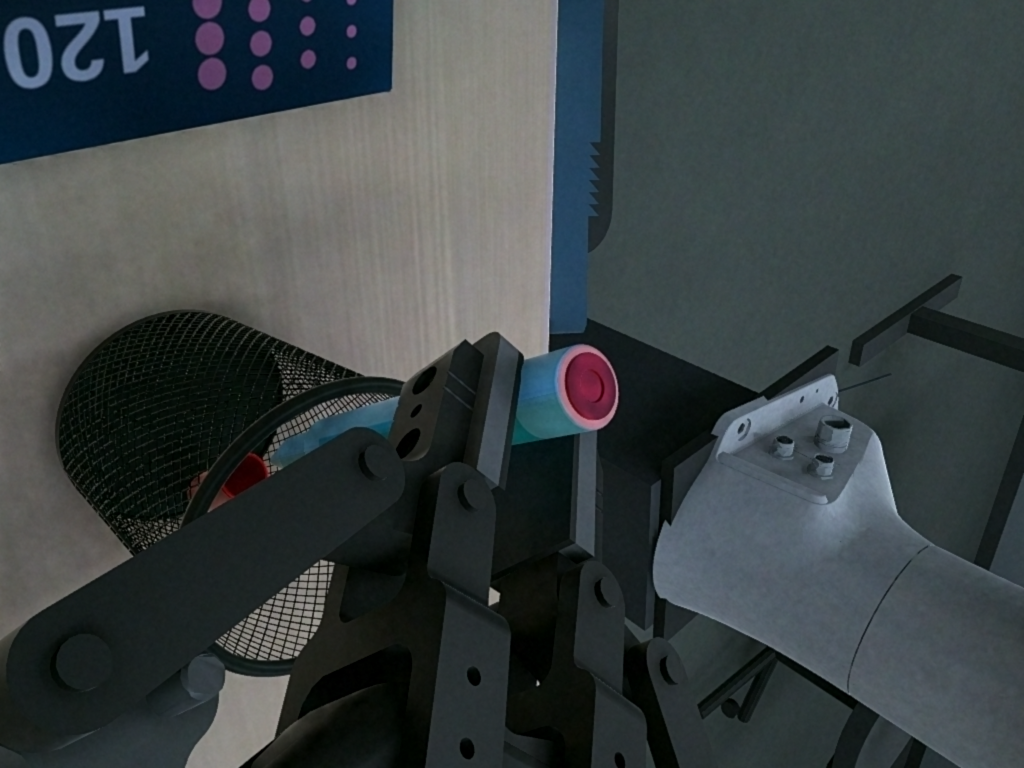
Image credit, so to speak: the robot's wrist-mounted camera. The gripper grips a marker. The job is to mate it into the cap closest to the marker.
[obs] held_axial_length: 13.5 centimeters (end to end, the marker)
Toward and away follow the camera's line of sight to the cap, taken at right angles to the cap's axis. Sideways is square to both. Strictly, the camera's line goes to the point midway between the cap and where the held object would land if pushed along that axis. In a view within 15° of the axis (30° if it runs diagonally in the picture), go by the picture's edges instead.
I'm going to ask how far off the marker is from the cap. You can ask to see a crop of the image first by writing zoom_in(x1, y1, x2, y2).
zoom_in(200, 390, 340, 530)
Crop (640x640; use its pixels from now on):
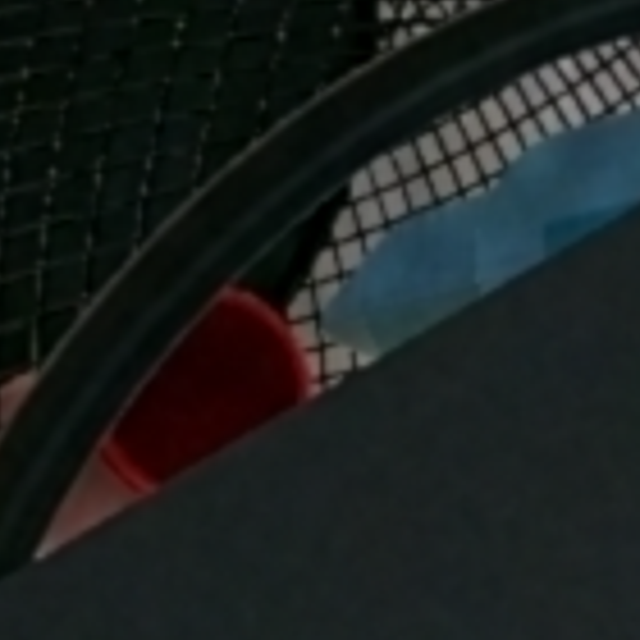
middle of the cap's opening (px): (203, 395)
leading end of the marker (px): (341, 321)
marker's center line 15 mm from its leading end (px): (443, 297)
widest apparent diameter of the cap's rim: 196 px
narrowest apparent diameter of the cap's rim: 191 px
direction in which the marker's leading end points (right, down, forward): [-0.64, 0.17, 0.75]
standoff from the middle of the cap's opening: 28.4 mm
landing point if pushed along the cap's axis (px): (202, 384)
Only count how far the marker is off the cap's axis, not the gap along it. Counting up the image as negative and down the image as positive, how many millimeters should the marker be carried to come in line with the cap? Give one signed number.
+0.7 mm
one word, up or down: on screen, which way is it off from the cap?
up
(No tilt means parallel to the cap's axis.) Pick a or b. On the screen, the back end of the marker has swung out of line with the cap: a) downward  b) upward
a
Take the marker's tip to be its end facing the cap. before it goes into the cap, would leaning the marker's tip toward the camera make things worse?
yes
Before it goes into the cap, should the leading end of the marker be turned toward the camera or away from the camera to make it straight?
away
